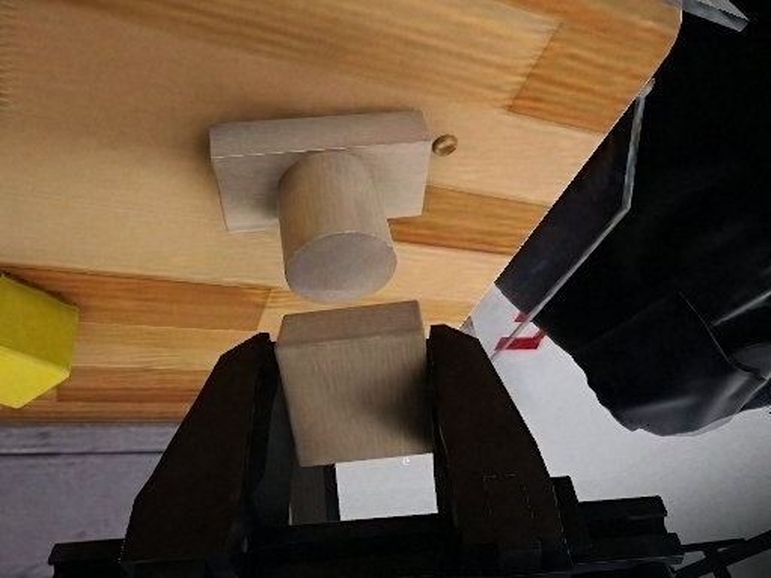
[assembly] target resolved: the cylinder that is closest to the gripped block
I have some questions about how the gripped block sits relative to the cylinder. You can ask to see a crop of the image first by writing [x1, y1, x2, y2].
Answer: [240, 130, 590, 480]
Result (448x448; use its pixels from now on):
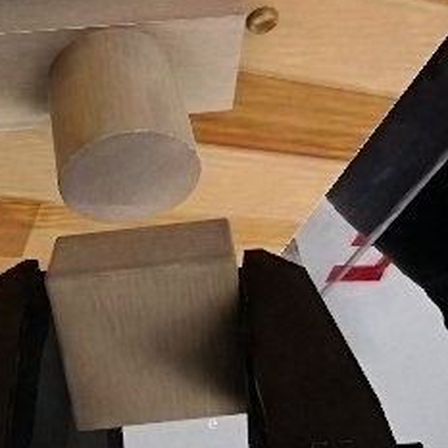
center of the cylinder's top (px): (130, 181)
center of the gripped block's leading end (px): (153, 302)
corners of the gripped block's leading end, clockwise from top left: (54, 234), (229, 215), (244, 364), (84, 381)
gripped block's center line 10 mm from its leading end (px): (152, 334)
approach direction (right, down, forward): [-0.18, -0.78, 0.60]
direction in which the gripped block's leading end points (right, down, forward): [-0.02, -0.40, 0.91]
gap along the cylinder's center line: 30.3 mm
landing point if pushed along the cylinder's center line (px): (129, 173)
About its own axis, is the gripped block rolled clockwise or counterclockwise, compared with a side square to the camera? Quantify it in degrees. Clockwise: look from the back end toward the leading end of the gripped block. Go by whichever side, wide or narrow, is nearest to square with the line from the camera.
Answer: counterclockwise, 9.1 degrees
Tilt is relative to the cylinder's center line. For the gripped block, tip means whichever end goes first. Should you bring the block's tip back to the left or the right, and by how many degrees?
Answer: The left, 6.5°
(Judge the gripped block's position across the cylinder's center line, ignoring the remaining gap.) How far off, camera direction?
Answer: 2.4 mm too close to the camera.
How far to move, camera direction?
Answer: 2.4 mm away from the camera.
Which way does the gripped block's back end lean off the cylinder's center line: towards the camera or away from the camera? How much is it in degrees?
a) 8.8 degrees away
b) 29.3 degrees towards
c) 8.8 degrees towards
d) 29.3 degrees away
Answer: b
